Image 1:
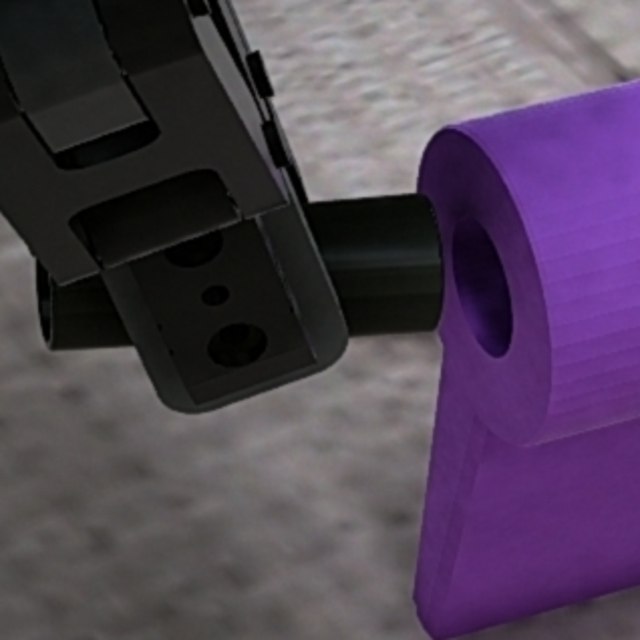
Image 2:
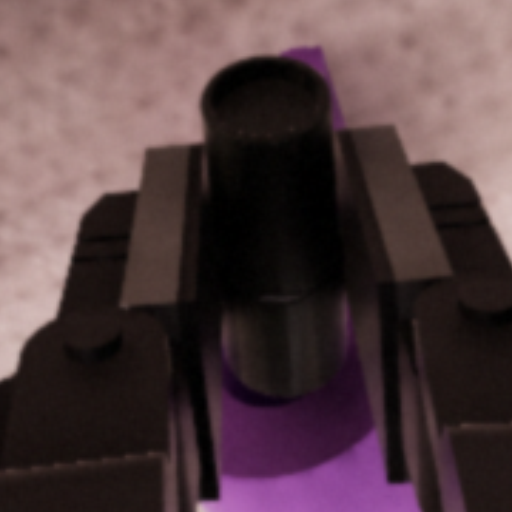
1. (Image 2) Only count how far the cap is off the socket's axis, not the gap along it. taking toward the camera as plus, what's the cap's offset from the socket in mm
+3.8 mm
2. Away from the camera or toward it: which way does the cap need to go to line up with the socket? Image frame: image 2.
away
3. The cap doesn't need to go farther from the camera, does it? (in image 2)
Yes, it does.
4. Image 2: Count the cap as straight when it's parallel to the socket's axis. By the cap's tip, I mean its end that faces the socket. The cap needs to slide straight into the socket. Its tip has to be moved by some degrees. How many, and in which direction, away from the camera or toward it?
5 degrees, toward the camera.
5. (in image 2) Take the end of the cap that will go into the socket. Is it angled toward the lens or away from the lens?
Away from the lens
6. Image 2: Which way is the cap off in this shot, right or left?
It's off to the right.
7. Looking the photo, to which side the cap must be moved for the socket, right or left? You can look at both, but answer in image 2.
Left
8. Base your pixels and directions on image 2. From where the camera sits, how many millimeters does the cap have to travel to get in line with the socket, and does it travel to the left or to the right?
1.7 mm, to the left
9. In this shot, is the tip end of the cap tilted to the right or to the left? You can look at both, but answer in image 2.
It's tilted to the left.
